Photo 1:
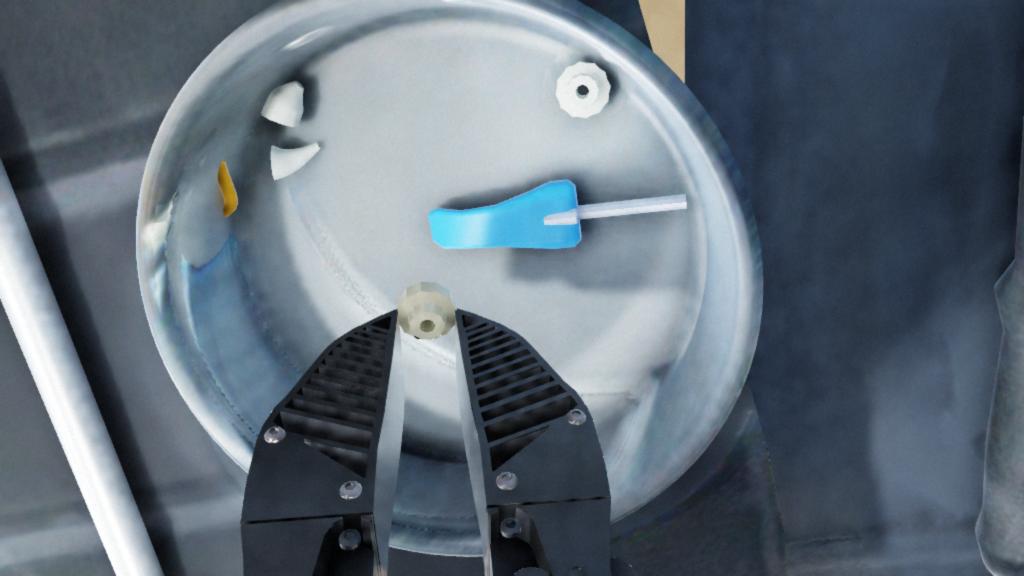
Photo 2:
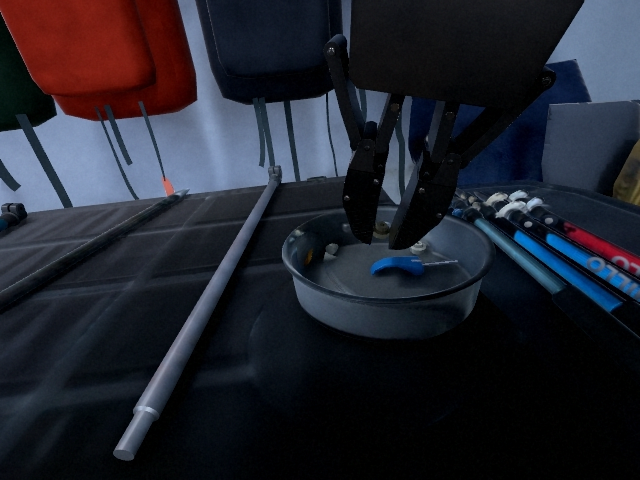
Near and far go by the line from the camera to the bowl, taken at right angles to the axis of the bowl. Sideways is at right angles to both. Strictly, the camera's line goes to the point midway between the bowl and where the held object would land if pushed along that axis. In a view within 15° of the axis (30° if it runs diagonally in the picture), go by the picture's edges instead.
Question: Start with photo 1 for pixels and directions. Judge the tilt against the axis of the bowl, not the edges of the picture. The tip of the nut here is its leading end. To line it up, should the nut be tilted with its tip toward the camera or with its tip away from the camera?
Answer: Tilt it 6° with its tip away from the camera.

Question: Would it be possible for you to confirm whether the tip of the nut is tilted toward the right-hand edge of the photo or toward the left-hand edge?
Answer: It is tilted toward the left-hand edge.

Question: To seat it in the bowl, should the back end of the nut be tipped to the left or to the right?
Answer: left

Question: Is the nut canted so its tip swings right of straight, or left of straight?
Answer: Left

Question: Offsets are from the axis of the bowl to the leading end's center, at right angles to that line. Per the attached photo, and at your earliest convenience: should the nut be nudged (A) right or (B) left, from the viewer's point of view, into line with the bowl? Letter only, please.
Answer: A

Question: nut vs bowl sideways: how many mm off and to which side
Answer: 1.4 mm, left
